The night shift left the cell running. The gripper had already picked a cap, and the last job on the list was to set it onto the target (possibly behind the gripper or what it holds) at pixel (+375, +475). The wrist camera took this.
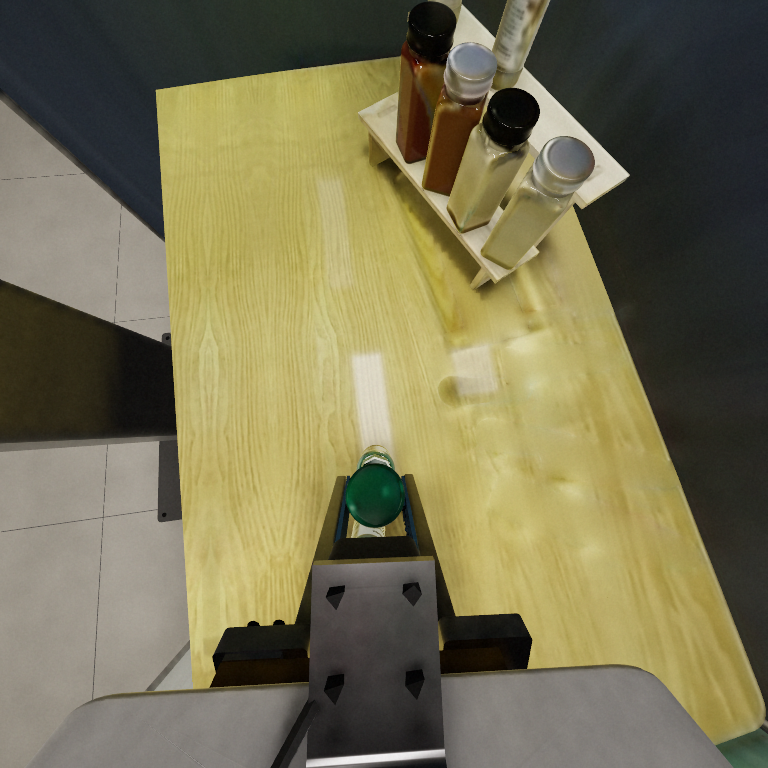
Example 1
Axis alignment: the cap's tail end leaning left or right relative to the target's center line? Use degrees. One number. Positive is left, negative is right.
0

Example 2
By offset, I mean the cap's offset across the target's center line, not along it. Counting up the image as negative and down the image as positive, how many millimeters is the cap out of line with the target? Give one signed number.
+8 mm

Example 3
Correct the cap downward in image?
No

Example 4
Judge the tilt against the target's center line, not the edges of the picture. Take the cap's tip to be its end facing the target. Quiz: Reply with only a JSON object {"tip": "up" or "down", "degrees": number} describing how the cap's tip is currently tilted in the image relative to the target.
{"tip": "down", "degrees": 23}

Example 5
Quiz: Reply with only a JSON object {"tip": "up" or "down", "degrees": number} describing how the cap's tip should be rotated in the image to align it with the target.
{"tip": "up", "degrees": 23}
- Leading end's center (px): [375, 498]
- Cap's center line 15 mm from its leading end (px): [375, 495]
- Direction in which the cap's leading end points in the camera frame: [-0.03, 0.54, 0.84]
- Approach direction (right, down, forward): [-0.03, 0.17, 0.98]
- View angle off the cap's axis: 8°

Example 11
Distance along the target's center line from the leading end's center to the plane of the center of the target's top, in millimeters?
Hard to tell from nearly end-on: about 19 to 41 mm. A side view would help.
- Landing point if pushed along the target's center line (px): [375, 486]
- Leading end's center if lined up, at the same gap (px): [375, 485]
